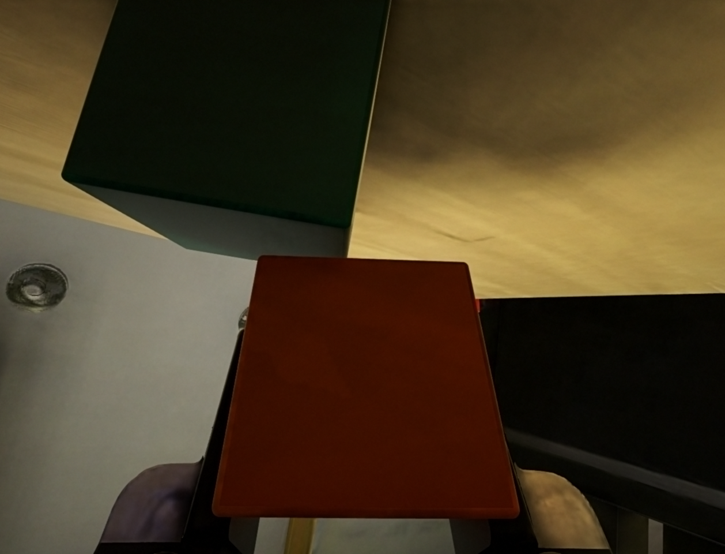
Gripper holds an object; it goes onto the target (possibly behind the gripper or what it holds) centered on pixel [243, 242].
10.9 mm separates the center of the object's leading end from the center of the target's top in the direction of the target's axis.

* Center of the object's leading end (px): (358, 306)
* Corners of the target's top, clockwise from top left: (54, 177), (350, 228), (344, 276), (184, 250)
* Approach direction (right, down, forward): [0.16, -0.97, 0.17]
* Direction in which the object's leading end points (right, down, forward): [0.01, -0.84, 0.55]
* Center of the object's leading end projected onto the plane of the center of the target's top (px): (365, 260)
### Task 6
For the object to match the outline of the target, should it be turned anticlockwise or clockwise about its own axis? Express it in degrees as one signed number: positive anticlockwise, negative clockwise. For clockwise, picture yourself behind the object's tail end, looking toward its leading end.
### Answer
-2.2
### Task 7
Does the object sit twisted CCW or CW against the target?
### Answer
It sits twisted 2.2° CCW.
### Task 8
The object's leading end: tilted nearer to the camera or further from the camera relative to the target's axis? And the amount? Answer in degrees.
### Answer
Further, 24.7°
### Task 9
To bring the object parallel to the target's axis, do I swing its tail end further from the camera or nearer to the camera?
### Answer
Further
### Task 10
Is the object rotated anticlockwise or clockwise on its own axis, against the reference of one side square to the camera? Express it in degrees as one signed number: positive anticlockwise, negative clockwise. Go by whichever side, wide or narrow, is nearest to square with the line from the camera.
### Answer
-3.2
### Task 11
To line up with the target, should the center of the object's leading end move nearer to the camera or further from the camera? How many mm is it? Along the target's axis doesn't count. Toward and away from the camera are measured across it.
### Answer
Further, 6.3 mm
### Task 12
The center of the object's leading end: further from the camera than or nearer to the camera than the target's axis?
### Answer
Nearer
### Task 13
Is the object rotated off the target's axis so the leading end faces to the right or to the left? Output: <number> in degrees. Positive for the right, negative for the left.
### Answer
-3.6
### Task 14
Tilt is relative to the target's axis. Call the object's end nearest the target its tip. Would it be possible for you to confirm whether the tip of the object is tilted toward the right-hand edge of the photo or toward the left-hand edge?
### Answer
It is tilted toward the left-hand edge.
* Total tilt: 24.9°
